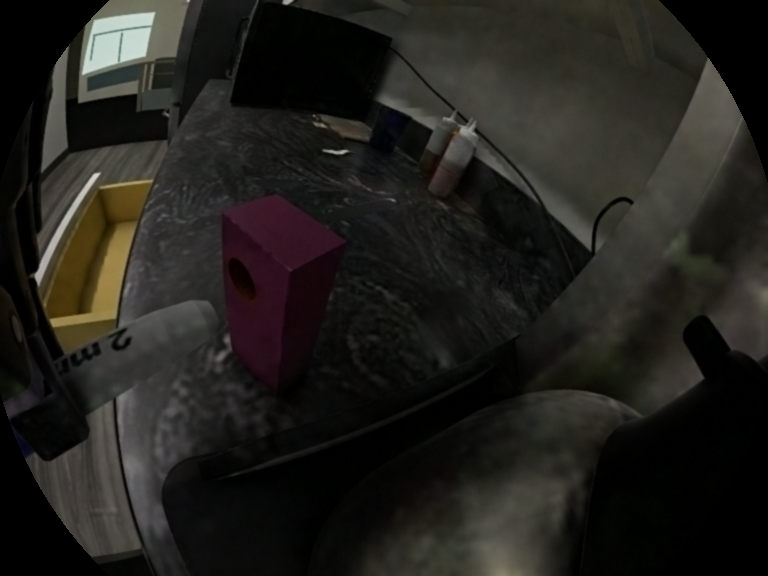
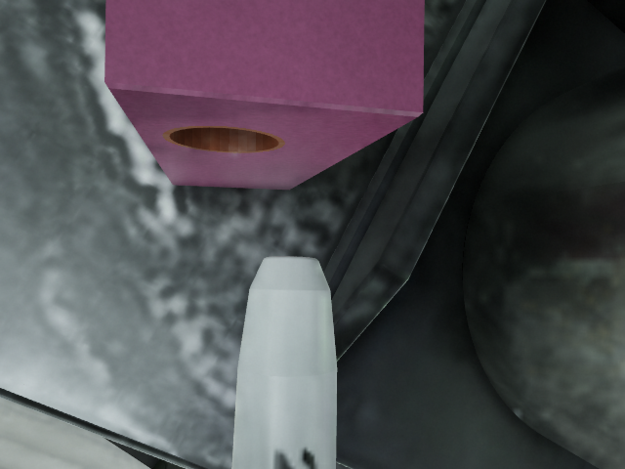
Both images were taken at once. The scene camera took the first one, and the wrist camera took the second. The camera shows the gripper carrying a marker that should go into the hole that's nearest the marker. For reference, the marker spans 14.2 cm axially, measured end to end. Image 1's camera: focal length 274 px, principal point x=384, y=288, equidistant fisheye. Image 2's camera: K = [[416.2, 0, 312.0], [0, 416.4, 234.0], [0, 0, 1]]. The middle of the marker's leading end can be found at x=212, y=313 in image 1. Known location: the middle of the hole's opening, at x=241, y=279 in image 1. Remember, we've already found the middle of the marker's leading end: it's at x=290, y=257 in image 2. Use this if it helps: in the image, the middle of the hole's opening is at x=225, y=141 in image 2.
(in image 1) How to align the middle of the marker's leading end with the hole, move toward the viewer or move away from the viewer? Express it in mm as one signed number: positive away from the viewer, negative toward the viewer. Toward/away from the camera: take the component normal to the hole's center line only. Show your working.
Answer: Image 1: leading end at x=212, y=313, hole at x=241, y=279
Image 2: leading end at x=290, y=257, hole at x=225, y=141
Let g be the gap along the axis, d the offset away from image 1's camera, and s the offset downward in image 1
s ≈ 6.0 mm
In image 1 it looks 16.0 mm out along the axis: 0.91 g + 0.41 d - 0.01 s = 16.0
In image 2 it looks 12.9 mm across the axis (right is positive): -0.65 d + 0.76 s = 12.9
Solving: g = 23.4 mm, d = -12.8 mm
Final answer: 12.8
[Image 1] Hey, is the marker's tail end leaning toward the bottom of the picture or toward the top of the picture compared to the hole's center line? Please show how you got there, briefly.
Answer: Leading end at x=212, y=313
50 mm back along its center line: x=95, y=375
If it were straight, that would be at x=103, y=386
The difference has a component of 13.6 px toward the top of the picture
At about 3.21 px/mm, that's 13.6 / 3.21 = 4.2 mm
Its tail end leans asin(4.2 / 50) = 5° that way, so its leading end points toward the bottom of the picture
Final answer: up
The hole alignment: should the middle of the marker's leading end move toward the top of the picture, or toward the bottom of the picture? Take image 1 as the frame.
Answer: up
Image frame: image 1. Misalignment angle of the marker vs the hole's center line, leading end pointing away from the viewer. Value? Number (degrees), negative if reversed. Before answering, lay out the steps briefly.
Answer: If it were straight, the marker would be seen about 74° from end-on
It's seen about 70° from end-on
Its tail end leans 74 - 70 = 4° toward the viewer, so its leading end points away from the viewer
Final answer: 4
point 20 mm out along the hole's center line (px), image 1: x=204, y=300
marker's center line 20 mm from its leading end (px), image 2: x=289, y=362
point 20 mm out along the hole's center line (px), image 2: x=224, y=239
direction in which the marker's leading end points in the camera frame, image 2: [0.01, -0.99, 0.12]
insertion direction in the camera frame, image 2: [0.01, -1.00, 0.01]
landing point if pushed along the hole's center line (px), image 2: x=292, y=138
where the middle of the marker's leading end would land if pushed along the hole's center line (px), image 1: x=258, y=286
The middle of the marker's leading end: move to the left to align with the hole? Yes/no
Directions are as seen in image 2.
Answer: yes
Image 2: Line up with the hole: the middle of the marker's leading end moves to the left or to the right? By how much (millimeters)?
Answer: 13.3 mm left
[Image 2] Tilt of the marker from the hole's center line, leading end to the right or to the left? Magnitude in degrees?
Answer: 1° right
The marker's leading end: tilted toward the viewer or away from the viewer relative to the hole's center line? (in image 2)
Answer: away
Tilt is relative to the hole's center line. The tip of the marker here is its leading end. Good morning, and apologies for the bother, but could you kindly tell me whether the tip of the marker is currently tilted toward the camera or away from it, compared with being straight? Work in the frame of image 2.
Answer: Away
